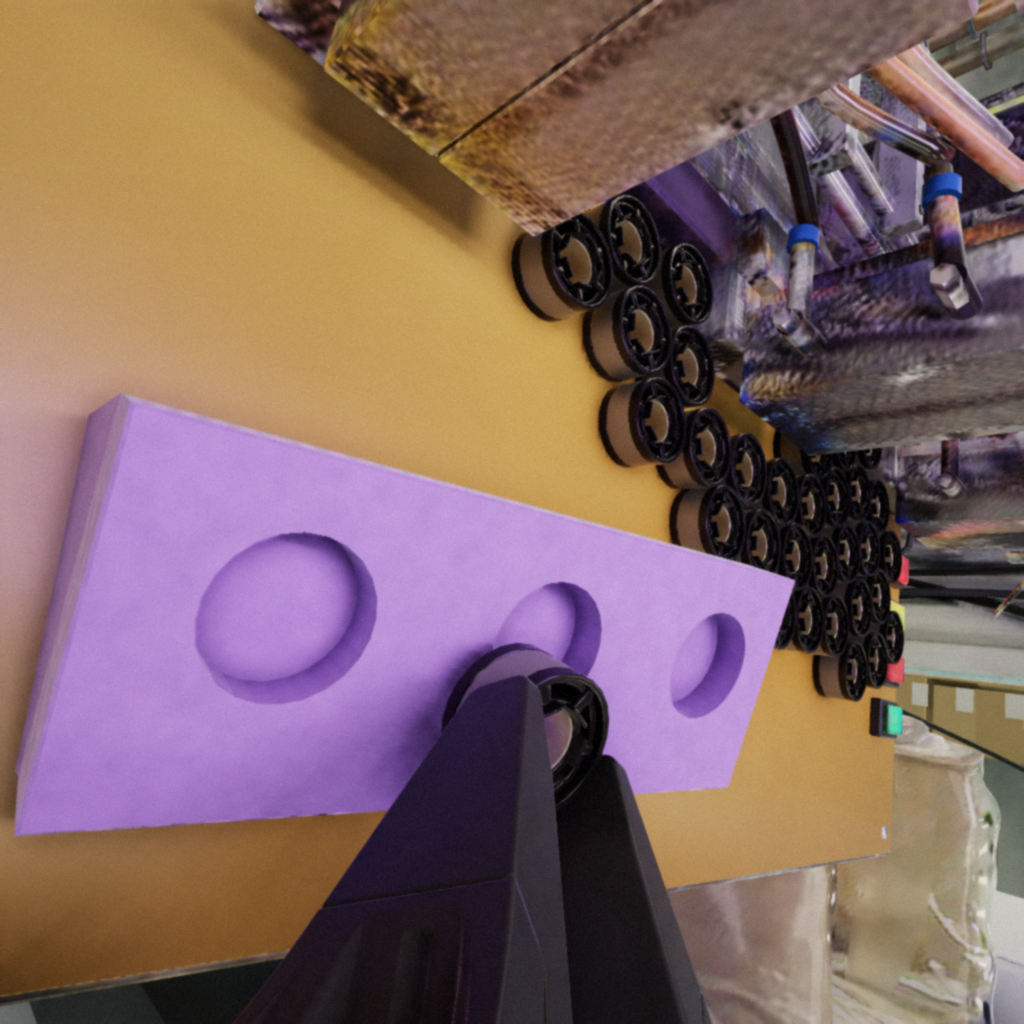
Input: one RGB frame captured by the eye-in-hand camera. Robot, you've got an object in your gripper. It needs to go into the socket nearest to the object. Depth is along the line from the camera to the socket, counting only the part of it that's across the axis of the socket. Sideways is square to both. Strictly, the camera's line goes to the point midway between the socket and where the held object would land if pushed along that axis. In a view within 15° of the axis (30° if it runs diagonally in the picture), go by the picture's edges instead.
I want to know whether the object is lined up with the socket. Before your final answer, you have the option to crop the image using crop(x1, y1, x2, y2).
crop(260, 480, 660, 880)
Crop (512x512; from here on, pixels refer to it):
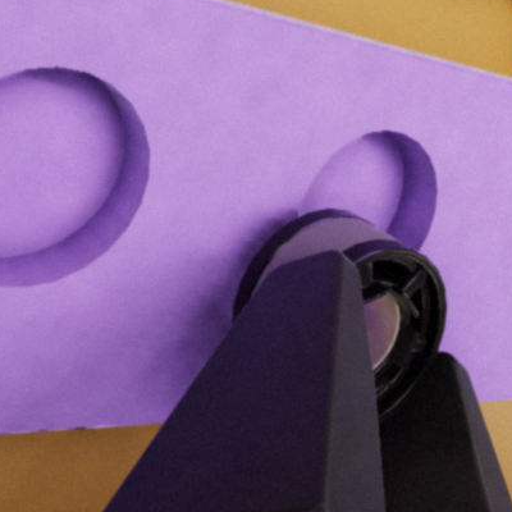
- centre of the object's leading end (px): [312, 295]
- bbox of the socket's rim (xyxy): [294, 130, 437, 298]
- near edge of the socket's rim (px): [316, 173]
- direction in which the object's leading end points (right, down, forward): [-0.57, -0.21, 0.79]
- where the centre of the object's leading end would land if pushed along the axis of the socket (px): [291, 278]

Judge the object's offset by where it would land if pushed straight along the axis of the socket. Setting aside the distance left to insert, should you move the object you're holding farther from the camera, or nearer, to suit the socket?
Farther

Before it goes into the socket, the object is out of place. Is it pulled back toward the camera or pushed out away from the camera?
Pulled back

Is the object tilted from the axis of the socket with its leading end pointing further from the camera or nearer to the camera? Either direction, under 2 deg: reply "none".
none
